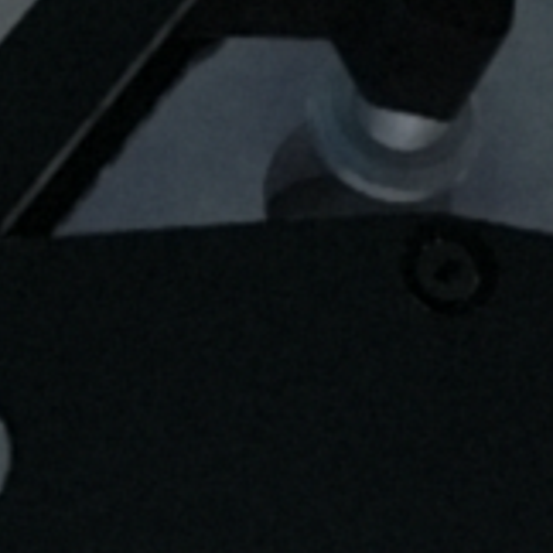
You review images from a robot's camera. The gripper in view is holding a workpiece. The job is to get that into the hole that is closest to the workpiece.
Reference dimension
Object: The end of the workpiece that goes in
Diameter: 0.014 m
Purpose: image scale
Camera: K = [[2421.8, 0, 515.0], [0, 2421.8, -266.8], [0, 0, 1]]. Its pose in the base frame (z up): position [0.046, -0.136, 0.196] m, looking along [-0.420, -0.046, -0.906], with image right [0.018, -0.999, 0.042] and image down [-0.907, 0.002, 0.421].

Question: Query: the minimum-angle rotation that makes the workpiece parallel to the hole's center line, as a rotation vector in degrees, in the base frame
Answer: [-4, -8, 3]
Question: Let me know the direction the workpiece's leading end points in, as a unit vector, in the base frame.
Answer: [-0.89, 0.25, -0.39]
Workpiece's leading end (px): (389, 131)
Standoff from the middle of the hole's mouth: 12.2 mm
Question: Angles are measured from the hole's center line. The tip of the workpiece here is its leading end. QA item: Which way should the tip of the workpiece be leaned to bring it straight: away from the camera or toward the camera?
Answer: The tip should be leaned 9° away from the camera.
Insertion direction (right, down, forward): [-0.21, 0.54, 0.81]
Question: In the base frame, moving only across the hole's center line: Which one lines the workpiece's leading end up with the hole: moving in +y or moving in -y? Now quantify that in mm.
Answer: 0.6 mm +y
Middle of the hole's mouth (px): (358, 197)
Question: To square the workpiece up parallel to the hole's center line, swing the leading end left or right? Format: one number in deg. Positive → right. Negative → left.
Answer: 2
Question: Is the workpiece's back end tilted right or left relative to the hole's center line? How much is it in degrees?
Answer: 2 degrees right
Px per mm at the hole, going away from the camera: 11.1
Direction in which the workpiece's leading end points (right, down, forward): [-0.28, 0.64, 0.71]
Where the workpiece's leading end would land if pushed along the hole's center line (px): (365, 191)
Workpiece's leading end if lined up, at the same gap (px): (382, 138)
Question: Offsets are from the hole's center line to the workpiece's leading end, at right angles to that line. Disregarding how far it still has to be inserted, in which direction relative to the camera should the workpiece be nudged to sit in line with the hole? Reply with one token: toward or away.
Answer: toward
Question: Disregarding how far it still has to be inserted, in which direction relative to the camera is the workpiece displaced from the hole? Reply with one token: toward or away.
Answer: away
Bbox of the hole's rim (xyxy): [263, 110, 452, 289]
